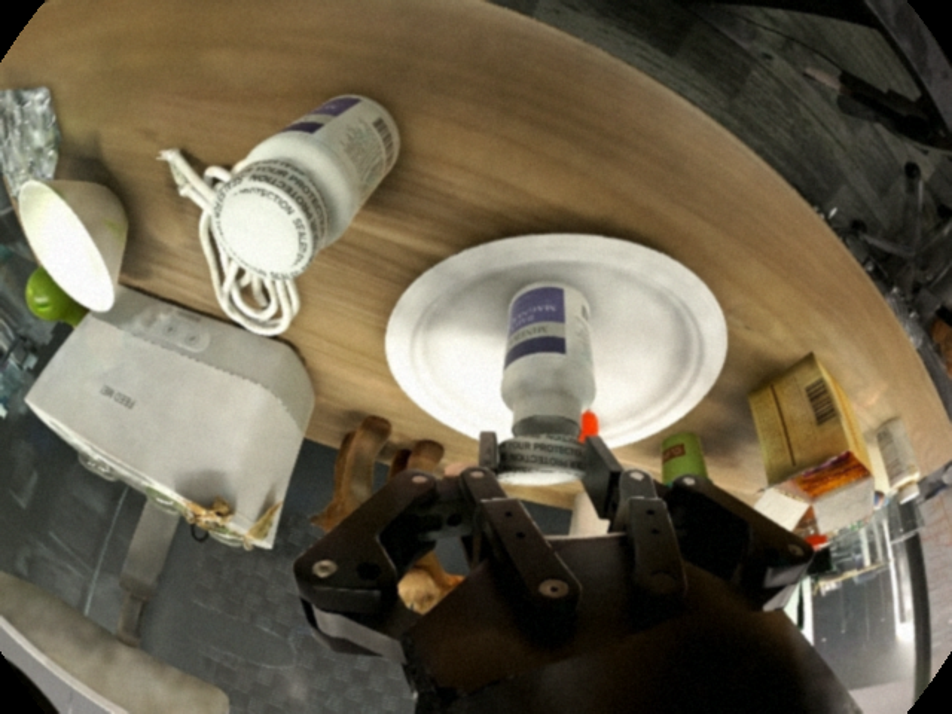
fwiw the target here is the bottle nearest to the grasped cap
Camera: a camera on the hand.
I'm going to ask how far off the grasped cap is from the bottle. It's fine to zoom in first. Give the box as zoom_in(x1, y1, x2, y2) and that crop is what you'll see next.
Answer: zoom_in(480, 380, 640, 540)
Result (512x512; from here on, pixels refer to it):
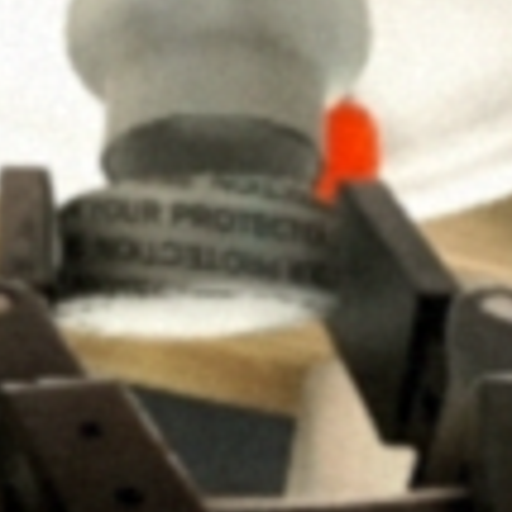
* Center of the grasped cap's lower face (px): x=191, y=210
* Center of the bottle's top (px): x=213, y=171
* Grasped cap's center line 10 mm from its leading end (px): x=192, y=280
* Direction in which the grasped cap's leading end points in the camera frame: [0.03, -0.89, 0.46]
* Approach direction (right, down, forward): [0.13, -0.77, 0.62]
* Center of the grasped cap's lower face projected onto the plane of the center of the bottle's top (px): x=193, y=168
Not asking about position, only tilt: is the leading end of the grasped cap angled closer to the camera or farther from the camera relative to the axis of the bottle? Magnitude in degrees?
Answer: 12° closer
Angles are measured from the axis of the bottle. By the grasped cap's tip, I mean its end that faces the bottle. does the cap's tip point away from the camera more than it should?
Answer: no
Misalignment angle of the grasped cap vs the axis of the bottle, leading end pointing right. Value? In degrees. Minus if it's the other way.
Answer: -4
